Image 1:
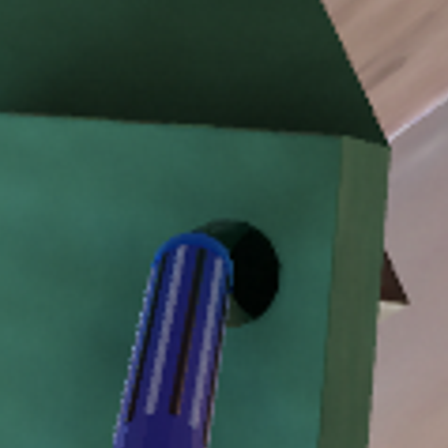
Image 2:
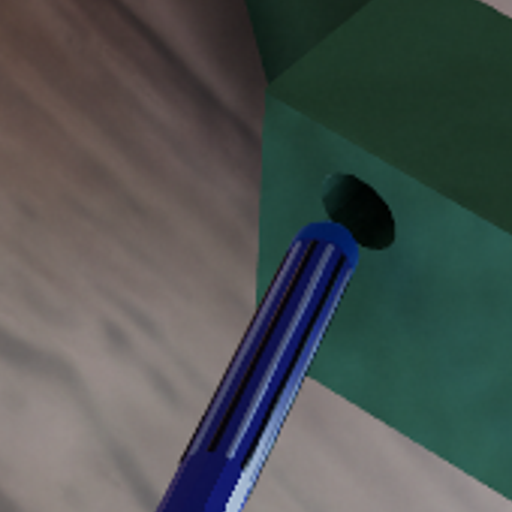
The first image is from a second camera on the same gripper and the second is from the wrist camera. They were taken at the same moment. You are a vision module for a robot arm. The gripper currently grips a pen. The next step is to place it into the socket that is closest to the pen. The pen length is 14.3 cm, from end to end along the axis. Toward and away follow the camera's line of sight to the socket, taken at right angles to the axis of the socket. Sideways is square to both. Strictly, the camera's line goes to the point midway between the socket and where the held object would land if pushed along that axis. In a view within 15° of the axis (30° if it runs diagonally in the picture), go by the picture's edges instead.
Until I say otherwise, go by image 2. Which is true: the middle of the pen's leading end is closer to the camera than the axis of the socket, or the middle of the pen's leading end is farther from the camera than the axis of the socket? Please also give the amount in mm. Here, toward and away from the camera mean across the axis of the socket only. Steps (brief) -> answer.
Image 2: leading end at x=330, y=241, socket at x=358, y=211
Image 1: leading end at x=193, y=263, socket at x=226, y=273
Let g be the gap along the axis, d the offset away from image 2's camera, and s the offset downward in image 2
s ≈ 0.3 mm
In image 2 it looks 4.0 mm out along the axis: 0.82 g + 0.57 d = 4.0
In image 1 it looks 2.7 mm out along the axis: 0.22 g + 0.82 d + 0.53 s = 2.7
Solving: g = 3.3 mm, d = 2.2 mm
So: Farther, 2.2 mm

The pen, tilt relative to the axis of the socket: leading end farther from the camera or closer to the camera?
Farther

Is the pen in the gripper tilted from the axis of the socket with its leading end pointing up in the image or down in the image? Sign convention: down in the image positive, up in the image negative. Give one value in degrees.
-13
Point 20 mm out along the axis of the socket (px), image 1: x=169, y=274
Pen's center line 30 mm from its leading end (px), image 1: x=166, y=413
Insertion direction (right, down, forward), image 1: [0.17, 0.00, 0.99]
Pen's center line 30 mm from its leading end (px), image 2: x=238, y=430
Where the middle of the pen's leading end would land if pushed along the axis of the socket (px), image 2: x=351, y=222
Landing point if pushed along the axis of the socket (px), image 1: x=203, y=263

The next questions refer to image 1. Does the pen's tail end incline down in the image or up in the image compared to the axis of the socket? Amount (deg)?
Down, 22 deg

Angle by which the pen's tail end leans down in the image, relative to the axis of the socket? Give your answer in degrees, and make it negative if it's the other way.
22
